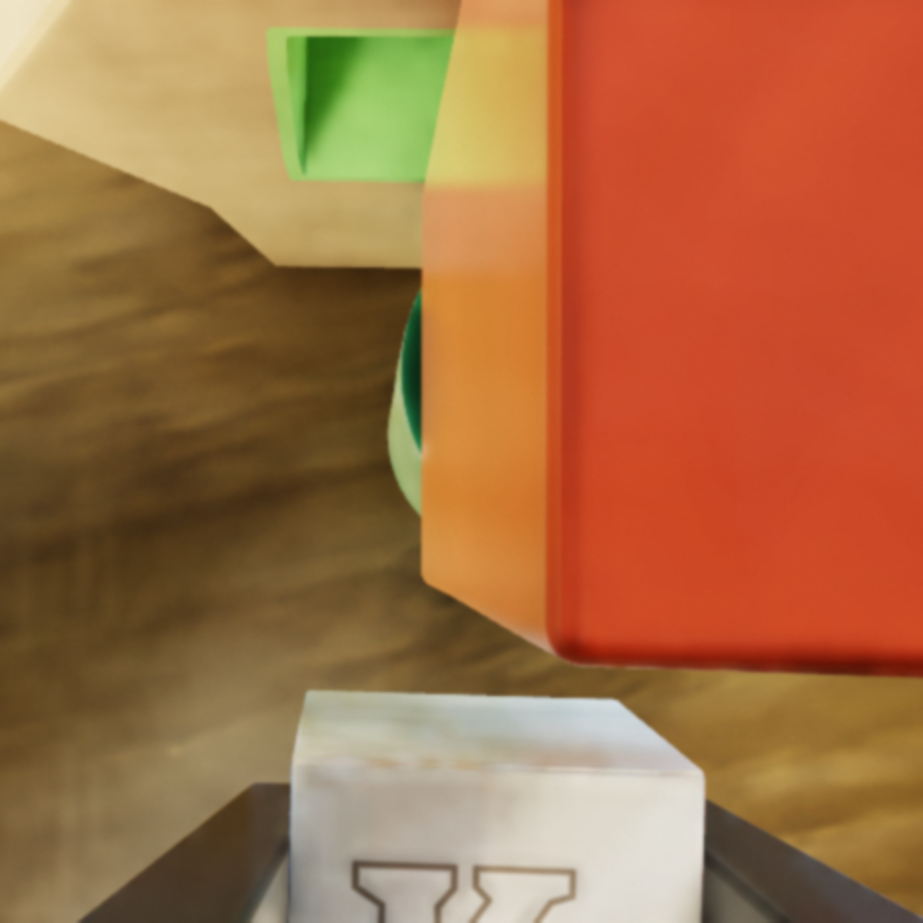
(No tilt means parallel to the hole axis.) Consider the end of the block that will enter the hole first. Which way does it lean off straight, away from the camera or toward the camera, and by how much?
Toward the camera, 3°
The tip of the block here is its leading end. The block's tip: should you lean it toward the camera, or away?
away
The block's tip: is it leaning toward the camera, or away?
toward
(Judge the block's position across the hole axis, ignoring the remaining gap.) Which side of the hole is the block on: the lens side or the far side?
the far side
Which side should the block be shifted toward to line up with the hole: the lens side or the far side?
the lens side
